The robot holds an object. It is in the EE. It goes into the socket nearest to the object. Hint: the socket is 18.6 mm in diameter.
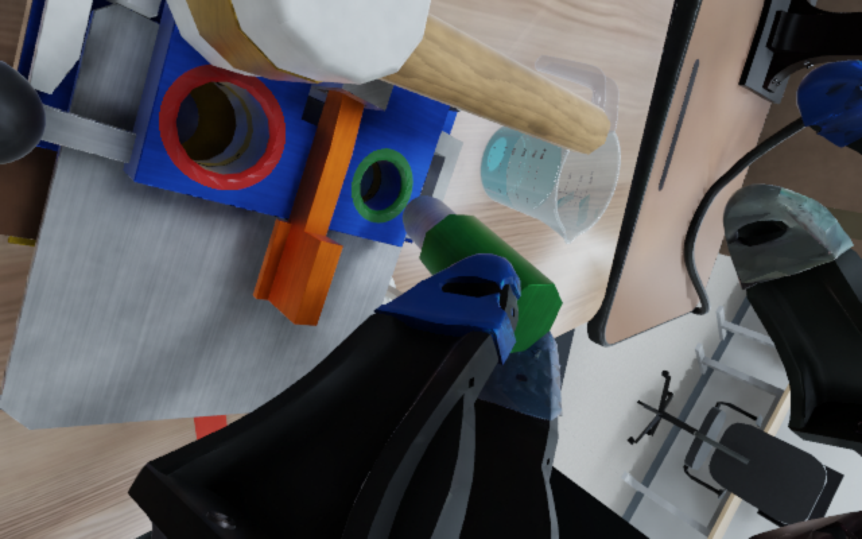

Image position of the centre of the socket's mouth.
(383, 186)
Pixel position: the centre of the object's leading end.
(420, 213)
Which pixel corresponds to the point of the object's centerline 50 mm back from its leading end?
(497, 291)
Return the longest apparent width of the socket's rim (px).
55 px
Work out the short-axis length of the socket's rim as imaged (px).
44 px
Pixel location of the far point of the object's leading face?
(435, 219)
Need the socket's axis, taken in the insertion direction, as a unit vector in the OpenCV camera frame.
[-0.65, -0.32, 0.69]
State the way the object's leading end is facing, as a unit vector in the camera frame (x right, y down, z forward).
[-0.45, -0.52, 0.73]
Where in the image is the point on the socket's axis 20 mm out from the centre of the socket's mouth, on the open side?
(418, 198)
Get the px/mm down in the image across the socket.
2.8
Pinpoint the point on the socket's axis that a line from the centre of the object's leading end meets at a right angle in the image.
(404, 194)
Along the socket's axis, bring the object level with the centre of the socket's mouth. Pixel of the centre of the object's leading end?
(399, 205)
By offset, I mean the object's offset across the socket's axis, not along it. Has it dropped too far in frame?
Yes
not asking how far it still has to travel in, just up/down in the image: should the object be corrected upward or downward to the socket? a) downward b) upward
b
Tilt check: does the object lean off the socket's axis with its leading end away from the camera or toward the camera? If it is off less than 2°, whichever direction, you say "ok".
Away
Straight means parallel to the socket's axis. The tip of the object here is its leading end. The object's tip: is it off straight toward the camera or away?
Away, by 8°.
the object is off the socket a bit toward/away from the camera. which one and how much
away, 9.8 mm
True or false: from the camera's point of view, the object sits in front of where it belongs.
False
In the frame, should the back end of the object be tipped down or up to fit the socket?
up
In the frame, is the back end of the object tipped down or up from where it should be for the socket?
down
